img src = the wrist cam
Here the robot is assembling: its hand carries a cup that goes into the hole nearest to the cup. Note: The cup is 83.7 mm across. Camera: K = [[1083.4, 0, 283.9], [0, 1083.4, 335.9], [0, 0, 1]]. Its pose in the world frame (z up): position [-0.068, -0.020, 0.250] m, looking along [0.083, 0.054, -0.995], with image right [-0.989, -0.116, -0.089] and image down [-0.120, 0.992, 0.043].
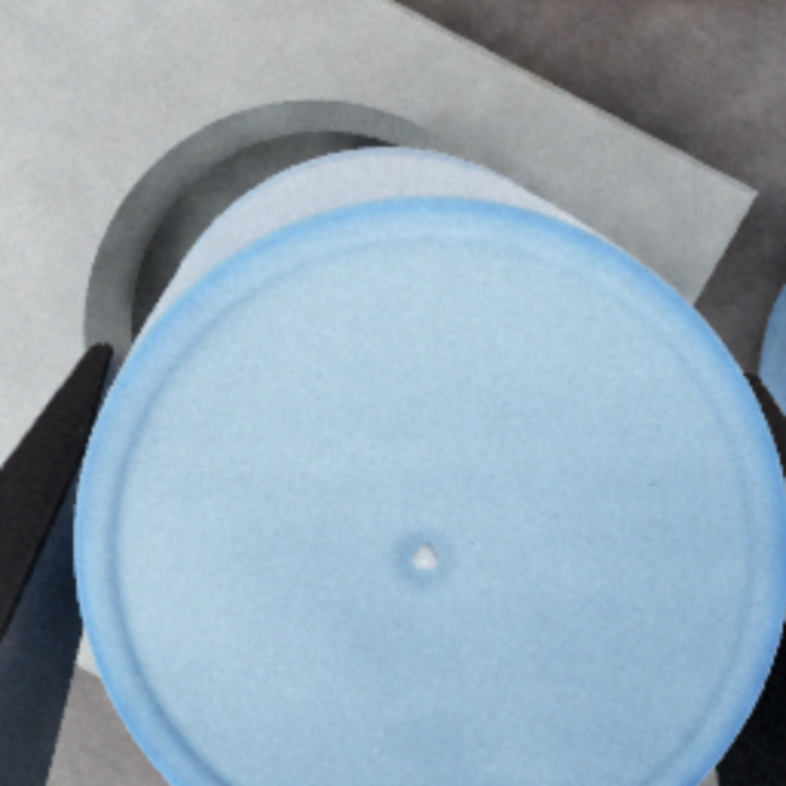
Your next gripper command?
Move the cup 14.0 mm left and 9.5 mm toward the top of the picture. Then push it straight in.
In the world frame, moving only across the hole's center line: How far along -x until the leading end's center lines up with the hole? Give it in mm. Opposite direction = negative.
-15.0
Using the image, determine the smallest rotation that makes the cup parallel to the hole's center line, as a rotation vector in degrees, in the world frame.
[2, 2, 0]
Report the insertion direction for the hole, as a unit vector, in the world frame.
[0.00, 0.00, -1.00]
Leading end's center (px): [384, 388]
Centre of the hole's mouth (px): [309, 331]
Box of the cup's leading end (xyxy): [149, 148, 626, 620]
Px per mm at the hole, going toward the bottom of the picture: 5.4
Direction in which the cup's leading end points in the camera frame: [0.06, -0.08, 1.00]
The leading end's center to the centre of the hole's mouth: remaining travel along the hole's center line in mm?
Can't tell exactly when looking along the axis: roughly 7 to 29 mm. A side view would help.
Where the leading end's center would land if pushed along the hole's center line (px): [384, 383]
